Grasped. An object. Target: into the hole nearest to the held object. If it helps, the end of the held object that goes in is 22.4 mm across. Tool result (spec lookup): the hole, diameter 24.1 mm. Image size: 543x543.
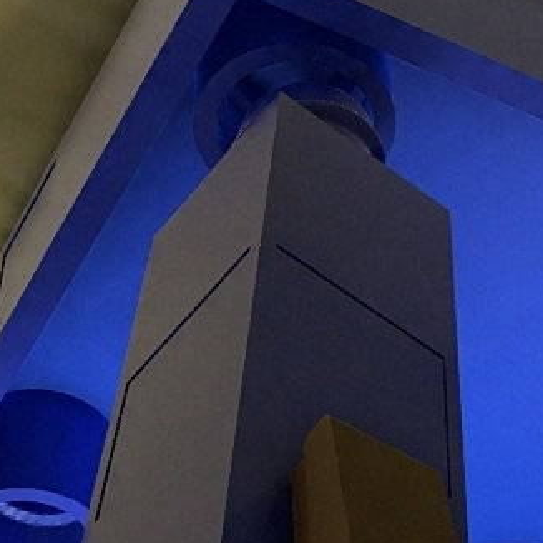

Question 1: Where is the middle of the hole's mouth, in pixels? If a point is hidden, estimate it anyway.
[294, 126]

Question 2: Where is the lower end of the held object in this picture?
[307, 138]

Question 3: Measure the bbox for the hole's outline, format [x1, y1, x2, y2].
[216, 62, 373, 188]

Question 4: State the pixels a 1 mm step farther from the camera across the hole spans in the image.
5.1

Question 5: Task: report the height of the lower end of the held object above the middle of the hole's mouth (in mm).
6 mm

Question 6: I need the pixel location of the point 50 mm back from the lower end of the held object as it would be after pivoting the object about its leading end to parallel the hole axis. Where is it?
[318, 375]

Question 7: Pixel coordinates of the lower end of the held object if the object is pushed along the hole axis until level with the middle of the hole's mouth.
[306, 114]

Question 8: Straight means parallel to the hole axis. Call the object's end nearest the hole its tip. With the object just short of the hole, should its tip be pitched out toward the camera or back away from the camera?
Out toward the camera

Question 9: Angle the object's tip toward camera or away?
toward

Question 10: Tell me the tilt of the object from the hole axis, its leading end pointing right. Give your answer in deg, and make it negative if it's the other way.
3.9

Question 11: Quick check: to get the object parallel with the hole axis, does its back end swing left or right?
right
